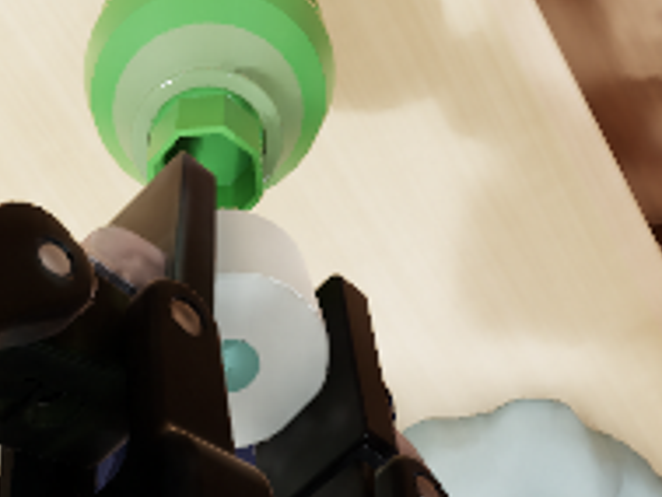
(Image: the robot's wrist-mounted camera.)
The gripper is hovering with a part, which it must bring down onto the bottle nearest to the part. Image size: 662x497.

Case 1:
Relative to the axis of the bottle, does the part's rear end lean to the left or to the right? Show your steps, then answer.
Leading end at x=219, y=288
20 mm back along its center line: x=229, y=363
If it were straight, that would be at x=218, y=366
The difference has a component of 10.9 px to the right
At about 6.84 px/mm, that's 10.9 / 6.84 = 1.6 mm
Its rear end leans asin(1.6 / 20) = 5° that way, so its leading end points to the left
So: right

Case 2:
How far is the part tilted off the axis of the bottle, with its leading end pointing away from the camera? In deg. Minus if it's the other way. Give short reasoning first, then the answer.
If it were straight, the part would be seen about 33° from end-on
It's seen about 32° from end-on
Its rear end leans 33 - 32 = 1° nearer to the camera, so its leading end points further from the camera
So: 1

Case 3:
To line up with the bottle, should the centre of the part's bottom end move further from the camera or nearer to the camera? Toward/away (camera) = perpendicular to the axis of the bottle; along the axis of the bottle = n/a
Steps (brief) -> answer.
Leading end at x=219, y=288, bottle at x=205, y=180
Gap along the axis ≈ 35.3 mm
Pushed straight on, it lands at x=220, y=188
Its miss has a component of 7.8 px further from the camera
Scale that way ≈ 4.48 px/mm
Offset = 7.8 / 4.48 = 1.7 mm
So: nearer
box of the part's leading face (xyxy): [128, 206, 307, 365]
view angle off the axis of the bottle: 27°
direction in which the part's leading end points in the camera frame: [-0.15, -0.26, 0.95]
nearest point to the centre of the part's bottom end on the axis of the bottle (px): x=200, y=278
